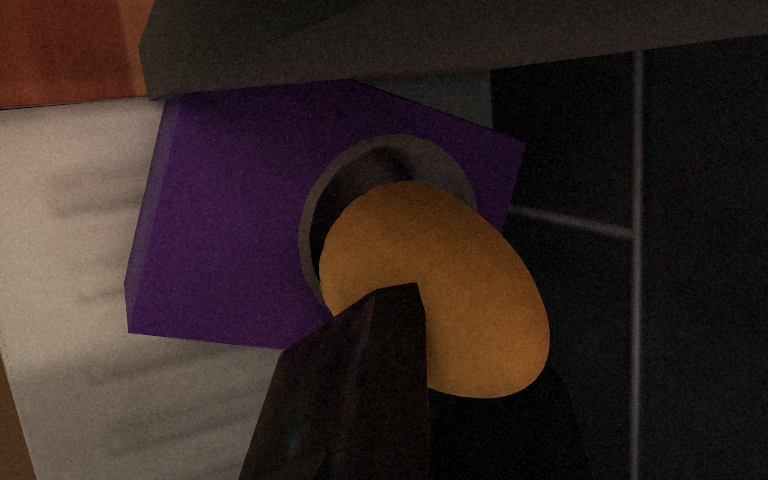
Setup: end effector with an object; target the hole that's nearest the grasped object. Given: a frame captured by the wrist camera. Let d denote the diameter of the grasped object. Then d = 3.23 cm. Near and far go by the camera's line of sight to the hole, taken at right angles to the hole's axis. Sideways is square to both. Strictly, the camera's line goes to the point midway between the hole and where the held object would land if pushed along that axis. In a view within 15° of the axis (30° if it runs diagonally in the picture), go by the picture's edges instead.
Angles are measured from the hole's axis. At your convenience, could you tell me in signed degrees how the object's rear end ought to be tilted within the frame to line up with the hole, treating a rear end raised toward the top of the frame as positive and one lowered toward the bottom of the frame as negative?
+6°

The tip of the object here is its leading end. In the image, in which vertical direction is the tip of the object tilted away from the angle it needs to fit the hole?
Up

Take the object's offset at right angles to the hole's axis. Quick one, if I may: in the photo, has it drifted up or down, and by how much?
Down, 4.6 mm

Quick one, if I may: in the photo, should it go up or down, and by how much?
Up, 4.6 mm
